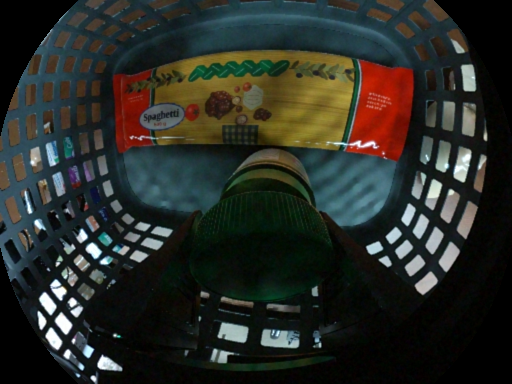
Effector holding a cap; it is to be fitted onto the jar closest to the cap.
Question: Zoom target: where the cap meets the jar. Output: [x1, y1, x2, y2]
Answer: [170, 130, 400, 360]
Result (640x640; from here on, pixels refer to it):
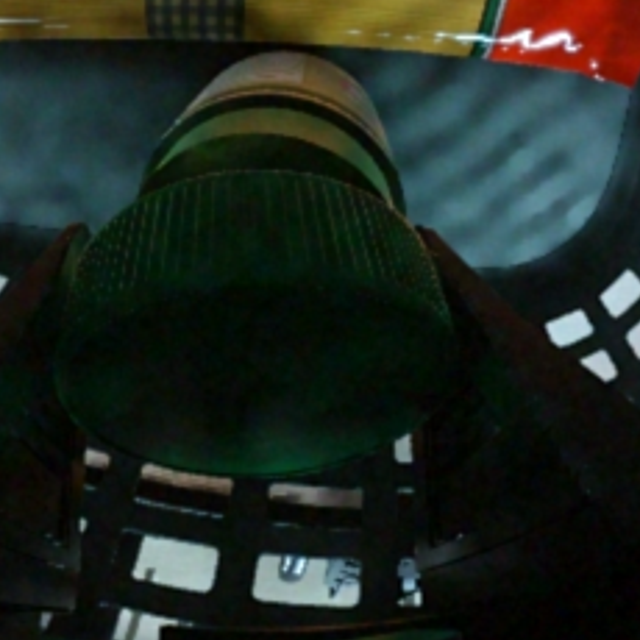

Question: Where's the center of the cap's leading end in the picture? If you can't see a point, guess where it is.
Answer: (253, 317)

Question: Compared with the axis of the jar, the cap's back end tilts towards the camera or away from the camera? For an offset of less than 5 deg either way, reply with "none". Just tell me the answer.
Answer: away

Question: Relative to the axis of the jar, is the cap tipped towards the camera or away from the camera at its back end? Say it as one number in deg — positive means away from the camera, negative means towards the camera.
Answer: 11

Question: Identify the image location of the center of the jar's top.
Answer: (261, 269)

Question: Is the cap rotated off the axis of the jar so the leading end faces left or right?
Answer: left

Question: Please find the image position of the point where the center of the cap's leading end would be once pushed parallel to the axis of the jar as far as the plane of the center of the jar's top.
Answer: (263, 272)

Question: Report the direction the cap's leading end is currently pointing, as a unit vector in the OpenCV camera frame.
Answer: [-0.02, -0.57, 0.82]

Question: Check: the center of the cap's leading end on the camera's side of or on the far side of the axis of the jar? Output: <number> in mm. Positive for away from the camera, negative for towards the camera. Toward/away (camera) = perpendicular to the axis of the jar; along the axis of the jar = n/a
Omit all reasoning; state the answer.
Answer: 0.7

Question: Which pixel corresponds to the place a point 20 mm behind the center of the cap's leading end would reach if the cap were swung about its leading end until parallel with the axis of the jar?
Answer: (236, 397)

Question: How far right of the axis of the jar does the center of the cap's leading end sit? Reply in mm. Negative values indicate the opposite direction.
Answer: 0.6

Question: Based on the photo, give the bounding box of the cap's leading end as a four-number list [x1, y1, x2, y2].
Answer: [74, 169, 430, 403]

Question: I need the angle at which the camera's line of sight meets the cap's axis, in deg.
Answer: 52 deg

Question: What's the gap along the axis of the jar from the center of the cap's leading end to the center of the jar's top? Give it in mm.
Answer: 15.2 mm
